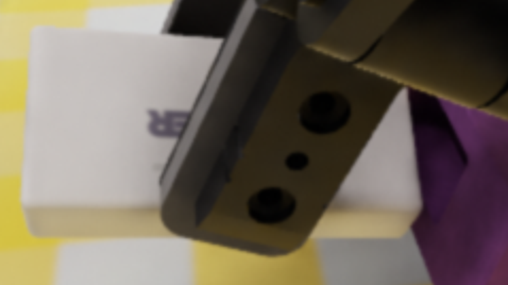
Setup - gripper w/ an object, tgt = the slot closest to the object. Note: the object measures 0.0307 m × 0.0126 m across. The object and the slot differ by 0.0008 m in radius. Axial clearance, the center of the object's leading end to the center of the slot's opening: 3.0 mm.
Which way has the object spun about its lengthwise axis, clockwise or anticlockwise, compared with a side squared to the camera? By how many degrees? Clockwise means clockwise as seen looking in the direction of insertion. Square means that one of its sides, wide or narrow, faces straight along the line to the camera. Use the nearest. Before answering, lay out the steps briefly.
Across its leading end, its midline runs from x=394, y=68 to x=414, y=226
Square to the camera, that would run from x=407, y=54 to x=401, y=232
So it's rolled about 29° anticlockwise
So: 29 deg anticlockwise
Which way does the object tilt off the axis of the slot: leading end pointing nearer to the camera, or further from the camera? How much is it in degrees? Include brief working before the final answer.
If it were straight, the object would be seen about 66° from end-on
It's seen about 72° from end-on
Its back end leans 72 - 66 = 6° further from the camera, so its leading end points nearer to the camera
So: 6 deg nearer
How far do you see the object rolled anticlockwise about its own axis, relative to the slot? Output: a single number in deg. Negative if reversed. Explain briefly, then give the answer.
Across its leading end, its midline runs from x=394, y=68 to x=414, y=226
Matched to the slot, that would run from x=385, y=96 to x=426, y=200
So it's rolled about 27° clockwise
So: -27
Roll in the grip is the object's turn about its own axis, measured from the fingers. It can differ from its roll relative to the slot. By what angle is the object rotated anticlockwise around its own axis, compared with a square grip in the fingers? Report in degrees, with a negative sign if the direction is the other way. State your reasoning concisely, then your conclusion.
Across its leading end, its midline runs from x=394, y=68 to x=414, y=226
Square in the fingers, that would run from x=385, y=94 to x=425, y=202
So it's rolled about 25° clockwise
So: -25
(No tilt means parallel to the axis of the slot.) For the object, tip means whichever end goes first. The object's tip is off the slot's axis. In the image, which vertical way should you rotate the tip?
Down
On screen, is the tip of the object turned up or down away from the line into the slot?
up
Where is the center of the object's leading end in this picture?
x=404, y=144
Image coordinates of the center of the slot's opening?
x=425, y=137
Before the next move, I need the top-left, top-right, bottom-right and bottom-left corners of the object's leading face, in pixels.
x=404, y=48, x=426, y=211, x=404, y=240, x=385, y=87
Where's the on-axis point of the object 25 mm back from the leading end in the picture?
x=258, y=139
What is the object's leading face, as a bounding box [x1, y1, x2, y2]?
[385, 48, 426, 240]
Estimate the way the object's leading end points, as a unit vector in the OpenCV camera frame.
[0.95, 0.00, 0.32]
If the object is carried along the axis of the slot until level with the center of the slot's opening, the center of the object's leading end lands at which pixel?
x=419, y=147
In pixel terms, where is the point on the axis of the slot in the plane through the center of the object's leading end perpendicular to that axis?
x=409, y=134
